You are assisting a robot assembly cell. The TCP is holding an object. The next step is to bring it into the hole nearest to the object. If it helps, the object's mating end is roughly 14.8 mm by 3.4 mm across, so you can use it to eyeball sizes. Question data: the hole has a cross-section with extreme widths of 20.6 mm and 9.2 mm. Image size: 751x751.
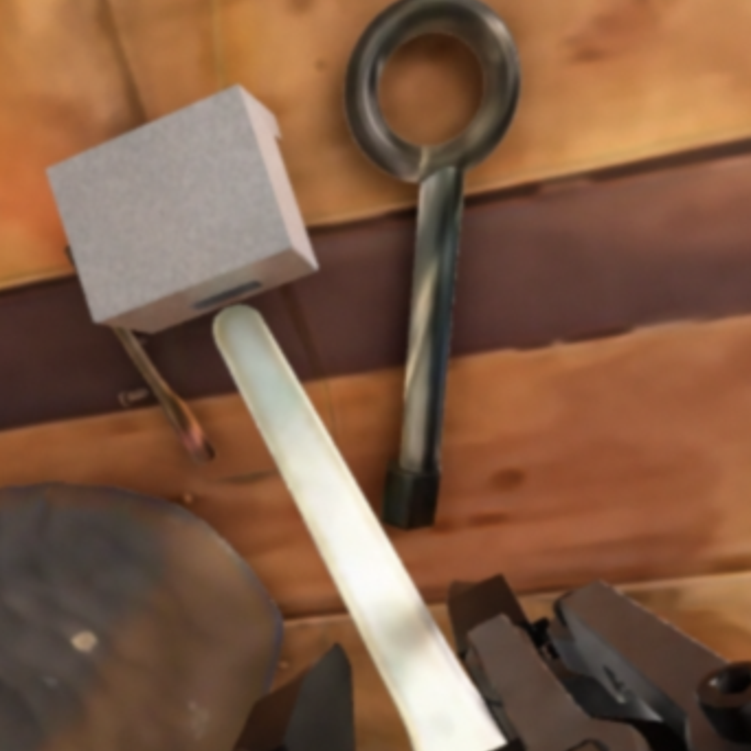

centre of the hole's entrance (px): (225, 295)
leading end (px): (227, 309)
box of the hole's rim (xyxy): [186, 280, 264, 310]
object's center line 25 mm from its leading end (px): (269, 387)
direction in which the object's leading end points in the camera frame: [-0.48, -0.85, 0.20]
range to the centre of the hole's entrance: 18.8 cm
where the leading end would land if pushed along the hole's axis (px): (223, 294)

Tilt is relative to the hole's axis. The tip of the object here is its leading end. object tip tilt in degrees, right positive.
-10

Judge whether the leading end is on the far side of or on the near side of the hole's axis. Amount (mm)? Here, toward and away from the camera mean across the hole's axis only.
Can't tell exactly from this view: somewhere between 9.0 mm to the near side and 2.0 mm to the far side. I'd look again from closer, or from another side.

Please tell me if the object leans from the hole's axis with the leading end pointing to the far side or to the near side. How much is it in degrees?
10° to the far side

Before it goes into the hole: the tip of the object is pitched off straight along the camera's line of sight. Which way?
Away from the lens

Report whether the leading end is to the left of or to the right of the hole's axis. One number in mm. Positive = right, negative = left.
-0.6

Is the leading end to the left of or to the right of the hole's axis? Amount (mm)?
0.6 mm left

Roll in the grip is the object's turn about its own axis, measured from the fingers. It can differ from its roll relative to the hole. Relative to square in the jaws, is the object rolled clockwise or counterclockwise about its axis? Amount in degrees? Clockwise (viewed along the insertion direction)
16° clockwise

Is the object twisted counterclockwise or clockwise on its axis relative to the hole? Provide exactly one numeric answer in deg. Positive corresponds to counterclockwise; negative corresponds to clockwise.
-19
